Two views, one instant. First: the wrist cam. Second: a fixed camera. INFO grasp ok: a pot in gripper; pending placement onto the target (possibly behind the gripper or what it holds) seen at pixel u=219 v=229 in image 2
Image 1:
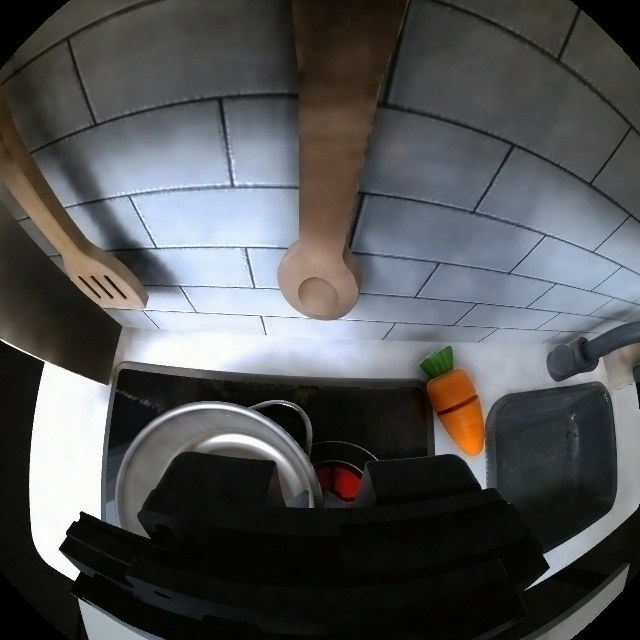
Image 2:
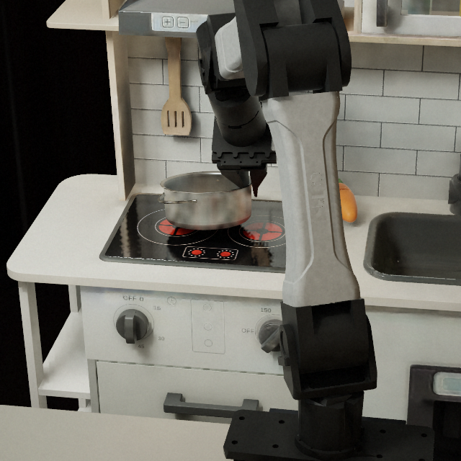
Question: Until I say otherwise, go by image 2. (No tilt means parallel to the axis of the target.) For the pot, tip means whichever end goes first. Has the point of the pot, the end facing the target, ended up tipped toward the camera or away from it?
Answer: Toward the camera

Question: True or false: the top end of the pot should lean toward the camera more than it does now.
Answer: True

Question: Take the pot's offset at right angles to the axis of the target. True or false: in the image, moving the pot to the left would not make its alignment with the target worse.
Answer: False

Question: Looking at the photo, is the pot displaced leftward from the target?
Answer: Yes

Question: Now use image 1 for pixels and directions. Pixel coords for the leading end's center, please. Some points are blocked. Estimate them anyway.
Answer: x=232, y=505

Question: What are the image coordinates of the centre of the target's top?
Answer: x=254, y=500

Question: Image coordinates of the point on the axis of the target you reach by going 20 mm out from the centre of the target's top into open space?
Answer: x=249, y=505

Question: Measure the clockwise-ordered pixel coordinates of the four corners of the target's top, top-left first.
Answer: x=119, y=367, x=424, y=386, x=422, y=591, x=108, y=561

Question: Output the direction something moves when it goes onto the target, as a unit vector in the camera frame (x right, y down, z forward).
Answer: [-0.07, 0.43, 0.90]

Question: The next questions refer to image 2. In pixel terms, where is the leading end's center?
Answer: x=208, y=220

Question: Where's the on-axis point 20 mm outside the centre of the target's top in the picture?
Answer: x=219, y=215

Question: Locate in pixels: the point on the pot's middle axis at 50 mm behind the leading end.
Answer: x=207, y=183

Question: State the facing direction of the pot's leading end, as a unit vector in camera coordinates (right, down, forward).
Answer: [0.03, 0.96, 0.27]

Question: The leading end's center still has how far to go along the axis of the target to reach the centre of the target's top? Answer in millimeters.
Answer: 14 mm

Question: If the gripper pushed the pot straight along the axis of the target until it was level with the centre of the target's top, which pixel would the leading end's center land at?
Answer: x=209, y=230

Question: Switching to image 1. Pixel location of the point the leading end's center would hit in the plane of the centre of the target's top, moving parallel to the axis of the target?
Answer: x=236, y=502
